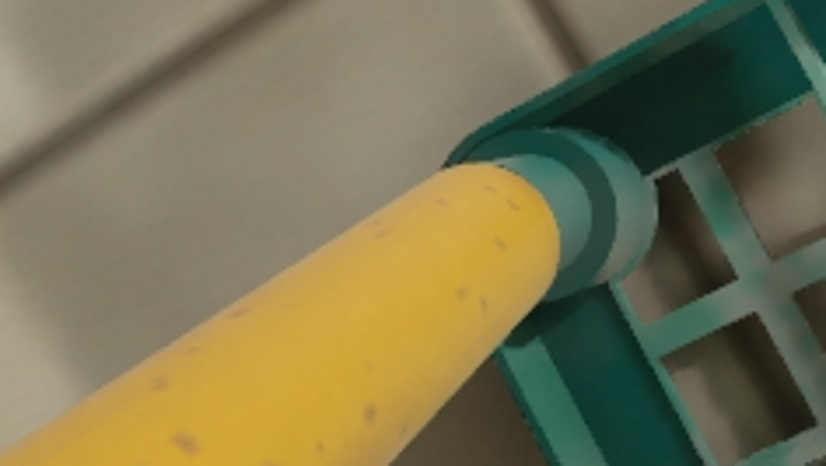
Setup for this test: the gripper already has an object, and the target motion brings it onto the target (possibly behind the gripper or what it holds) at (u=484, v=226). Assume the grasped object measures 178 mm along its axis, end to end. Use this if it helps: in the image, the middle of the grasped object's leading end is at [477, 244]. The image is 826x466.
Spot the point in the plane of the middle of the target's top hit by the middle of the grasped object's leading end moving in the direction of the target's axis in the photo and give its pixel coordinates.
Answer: [498, 239]

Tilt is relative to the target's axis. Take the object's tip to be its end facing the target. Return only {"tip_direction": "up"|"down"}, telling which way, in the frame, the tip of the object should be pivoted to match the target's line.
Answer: {"tip_direction": "down"}

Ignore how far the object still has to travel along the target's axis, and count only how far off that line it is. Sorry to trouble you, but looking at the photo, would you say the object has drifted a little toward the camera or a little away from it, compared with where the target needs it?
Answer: toward

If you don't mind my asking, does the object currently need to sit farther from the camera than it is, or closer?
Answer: farther

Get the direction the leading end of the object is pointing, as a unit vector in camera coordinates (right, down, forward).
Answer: [0.40, -0.15, 0.91]

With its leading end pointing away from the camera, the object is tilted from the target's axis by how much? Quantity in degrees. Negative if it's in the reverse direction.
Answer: 2

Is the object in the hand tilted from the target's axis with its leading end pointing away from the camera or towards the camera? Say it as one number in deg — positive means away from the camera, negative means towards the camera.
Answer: 2

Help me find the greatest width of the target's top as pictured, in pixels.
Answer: 127

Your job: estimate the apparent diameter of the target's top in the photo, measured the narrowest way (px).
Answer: 122

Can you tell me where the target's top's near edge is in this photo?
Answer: [546, 212]

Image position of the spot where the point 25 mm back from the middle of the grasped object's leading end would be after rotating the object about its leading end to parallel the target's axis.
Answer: [414, 259]

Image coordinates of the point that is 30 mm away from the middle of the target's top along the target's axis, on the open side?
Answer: [411, 242]

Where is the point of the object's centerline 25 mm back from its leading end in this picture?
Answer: [429, 284]

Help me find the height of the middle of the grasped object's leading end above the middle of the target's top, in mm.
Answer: 9.4
